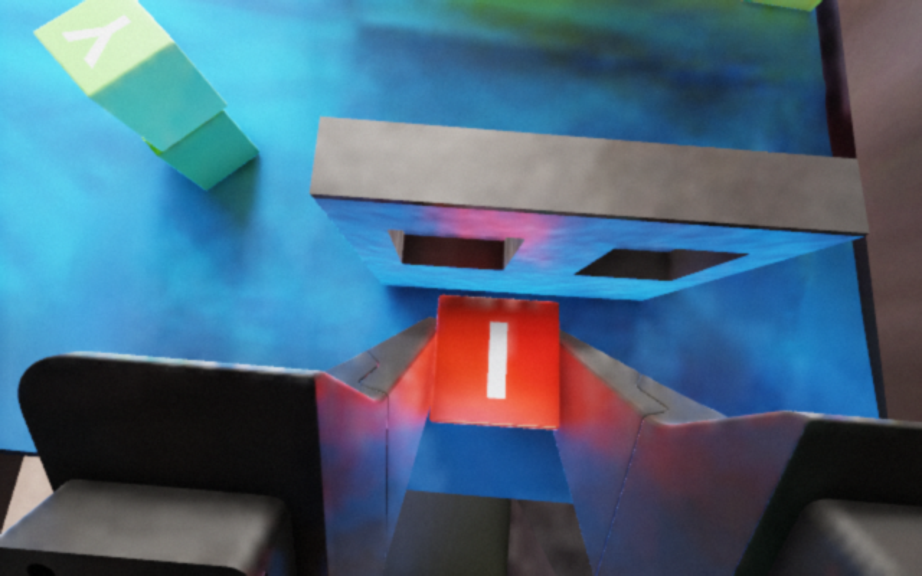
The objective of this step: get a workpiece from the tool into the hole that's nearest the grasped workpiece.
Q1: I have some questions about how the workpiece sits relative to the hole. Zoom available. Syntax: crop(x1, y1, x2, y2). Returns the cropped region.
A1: crop(260, 110, 690, 540)
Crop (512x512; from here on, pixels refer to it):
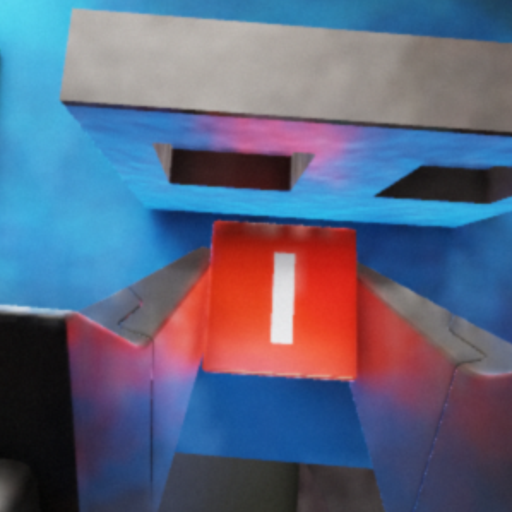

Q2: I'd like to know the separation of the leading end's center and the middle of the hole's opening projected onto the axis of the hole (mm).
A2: 16 mm

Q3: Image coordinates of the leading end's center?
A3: (278, 236)

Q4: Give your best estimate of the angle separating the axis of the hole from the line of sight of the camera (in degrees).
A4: 74°

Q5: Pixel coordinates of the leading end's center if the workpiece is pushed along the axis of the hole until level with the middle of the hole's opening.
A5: (280, 173)

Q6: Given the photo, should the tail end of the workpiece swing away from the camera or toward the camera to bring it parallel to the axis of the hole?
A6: away

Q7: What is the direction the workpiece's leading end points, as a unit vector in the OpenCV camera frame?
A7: [0.06, -0.97, 0.23]

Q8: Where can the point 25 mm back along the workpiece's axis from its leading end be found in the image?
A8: (273, 345)

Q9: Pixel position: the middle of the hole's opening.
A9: (232, 171)

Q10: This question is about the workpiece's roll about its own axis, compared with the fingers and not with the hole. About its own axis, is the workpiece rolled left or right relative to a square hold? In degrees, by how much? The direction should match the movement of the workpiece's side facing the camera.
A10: 0°

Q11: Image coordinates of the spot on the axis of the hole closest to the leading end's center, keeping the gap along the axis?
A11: (228, 233)

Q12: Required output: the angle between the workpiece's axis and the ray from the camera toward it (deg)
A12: 80°
